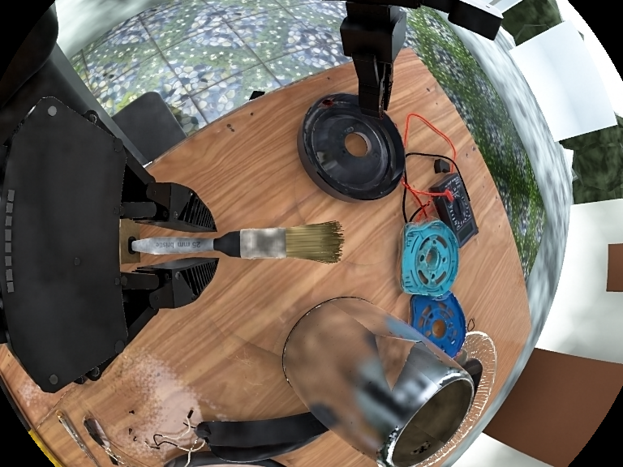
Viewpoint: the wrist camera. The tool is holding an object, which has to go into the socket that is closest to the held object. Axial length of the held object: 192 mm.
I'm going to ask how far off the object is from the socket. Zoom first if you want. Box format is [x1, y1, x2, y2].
[90, 200, 190, 300]
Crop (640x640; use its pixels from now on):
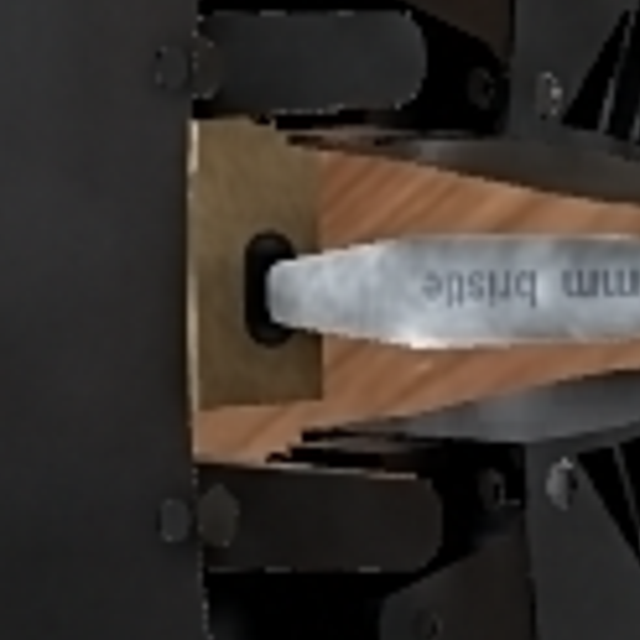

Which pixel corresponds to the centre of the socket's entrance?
(270, 289)

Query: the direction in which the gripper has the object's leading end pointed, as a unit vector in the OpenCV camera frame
[-1.00, 0.03, 0.09]

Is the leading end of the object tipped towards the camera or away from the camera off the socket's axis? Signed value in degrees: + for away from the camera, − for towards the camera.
-6

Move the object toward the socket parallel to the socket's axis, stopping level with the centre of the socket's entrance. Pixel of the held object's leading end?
(271, 293)

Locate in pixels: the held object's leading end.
(282, 292)

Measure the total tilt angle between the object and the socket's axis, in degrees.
6 degrees
